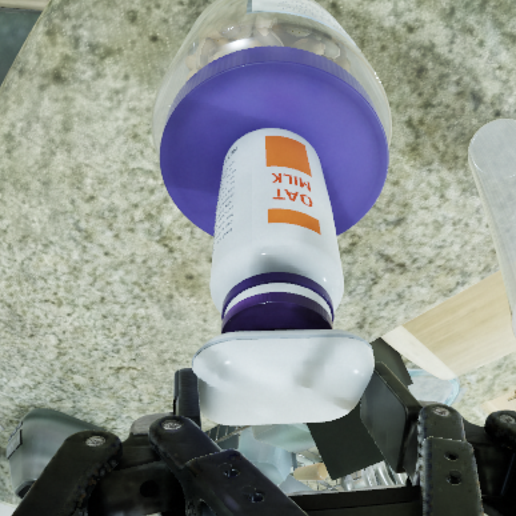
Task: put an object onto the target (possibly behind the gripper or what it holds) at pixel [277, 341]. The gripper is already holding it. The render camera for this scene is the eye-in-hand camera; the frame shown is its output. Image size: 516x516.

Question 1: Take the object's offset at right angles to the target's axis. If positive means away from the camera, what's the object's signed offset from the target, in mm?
+5.0 mm

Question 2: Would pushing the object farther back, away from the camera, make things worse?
Yes

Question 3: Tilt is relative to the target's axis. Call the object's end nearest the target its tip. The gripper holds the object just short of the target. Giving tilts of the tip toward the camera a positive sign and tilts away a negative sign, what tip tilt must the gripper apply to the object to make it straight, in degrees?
-4°

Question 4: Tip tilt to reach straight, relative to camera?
4° away from the camera.

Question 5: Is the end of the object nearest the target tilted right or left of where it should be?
left

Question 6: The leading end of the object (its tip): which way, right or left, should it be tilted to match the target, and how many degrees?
Right, 5°
